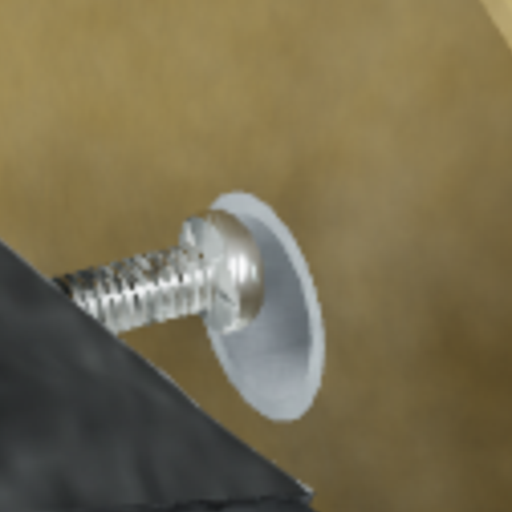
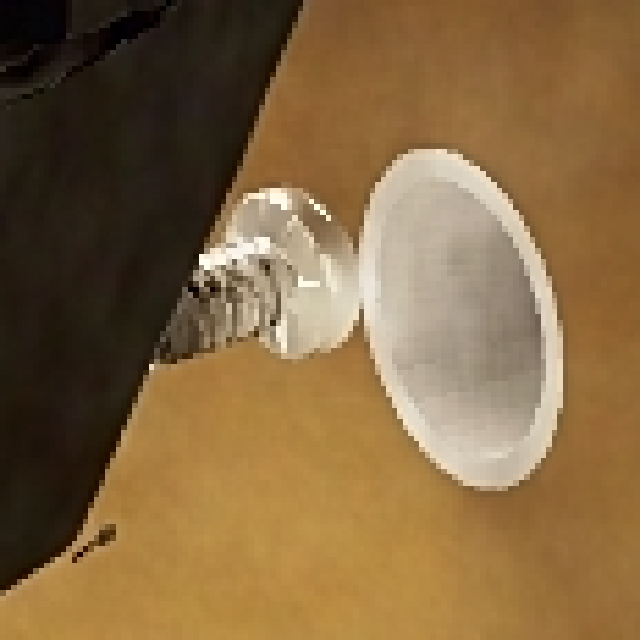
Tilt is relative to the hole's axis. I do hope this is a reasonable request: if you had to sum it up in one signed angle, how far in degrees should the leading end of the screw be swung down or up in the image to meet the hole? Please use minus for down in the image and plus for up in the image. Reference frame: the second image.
-4°
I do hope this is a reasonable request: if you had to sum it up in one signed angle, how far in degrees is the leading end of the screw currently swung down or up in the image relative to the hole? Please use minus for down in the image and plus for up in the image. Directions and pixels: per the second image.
+4°
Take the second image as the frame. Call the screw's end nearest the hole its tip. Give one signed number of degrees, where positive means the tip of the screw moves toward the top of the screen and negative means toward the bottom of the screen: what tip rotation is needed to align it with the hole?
-4
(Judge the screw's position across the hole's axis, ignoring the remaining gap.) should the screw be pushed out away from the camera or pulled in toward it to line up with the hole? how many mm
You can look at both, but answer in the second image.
pulled in toward the camera, 4 mm
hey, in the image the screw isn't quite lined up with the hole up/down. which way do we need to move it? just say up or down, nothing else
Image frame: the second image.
down
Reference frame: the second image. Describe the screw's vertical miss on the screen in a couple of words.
Too far up
